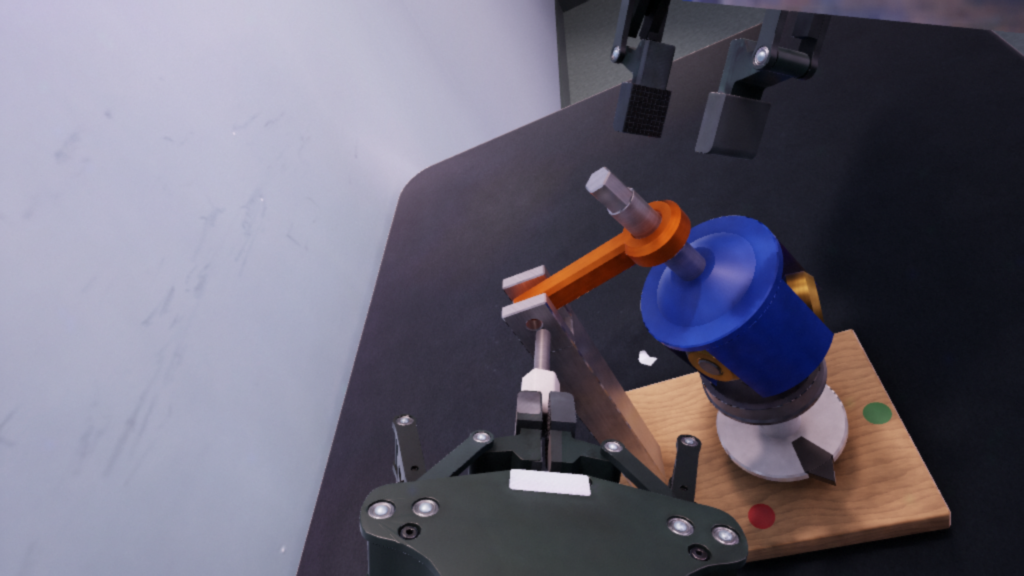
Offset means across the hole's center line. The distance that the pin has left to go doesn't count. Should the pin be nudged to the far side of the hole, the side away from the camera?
No
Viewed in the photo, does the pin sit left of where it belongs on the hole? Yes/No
No
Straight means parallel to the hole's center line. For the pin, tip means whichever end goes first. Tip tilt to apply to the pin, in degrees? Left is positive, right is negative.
+3°
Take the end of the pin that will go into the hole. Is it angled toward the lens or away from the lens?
Away from the lens
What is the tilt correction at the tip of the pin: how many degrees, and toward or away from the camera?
11° toward the camera
